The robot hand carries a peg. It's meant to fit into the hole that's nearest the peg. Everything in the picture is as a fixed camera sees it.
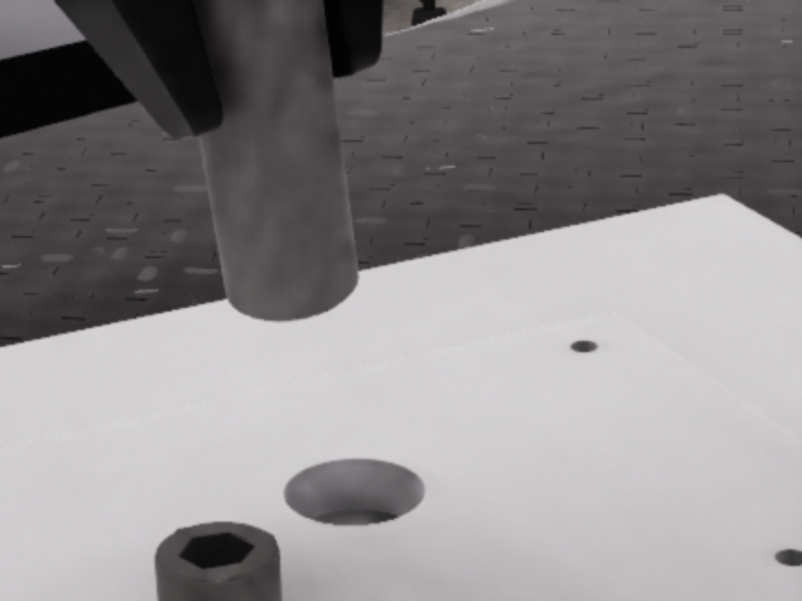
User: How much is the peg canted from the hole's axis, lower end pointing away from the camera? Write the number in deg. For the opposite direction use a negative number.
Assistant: 9

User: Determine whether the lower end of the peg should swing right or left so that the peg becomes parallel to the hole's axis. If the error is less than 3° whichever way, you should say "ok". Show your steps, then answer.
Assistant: Lower end at [292, 286]
30 mm back along its center line: [258, 63]
If it were straight, that would be at [282, 44]
The difference has a component of 23.9 px left
At about 8.85 px/mm, that's 23.9 / 8.85 = 2.7 mm
Its tail end leans asin(2.7 / 30) = 5° that way, so its lower end points right
So: left

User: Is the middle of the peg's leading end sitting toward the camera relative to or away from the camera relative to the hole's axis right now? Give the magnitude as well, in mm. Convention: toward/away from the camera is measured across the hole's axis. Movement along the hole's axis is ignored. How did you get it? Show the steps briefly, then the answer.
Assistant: Lower end at [292, 286], hole at [354, 490]
Gap along the axis ≈ 25.3 mm
Pushed straight in, it lands at [300, 472]
Its miss has a component of 20.0 px away from the camera
Scale that way ≈ 3.77 px/mm
Offset = 20.0 / 3.77 = 5.3 mm
So: away, 5.3 mm
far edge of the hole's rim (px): [352, 458]
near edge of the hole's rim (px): [356, 524]
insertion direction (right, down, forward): [0.08, 0.87, 0.48]
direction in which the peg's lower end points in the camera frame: [0.18, 0.77, 0.61]
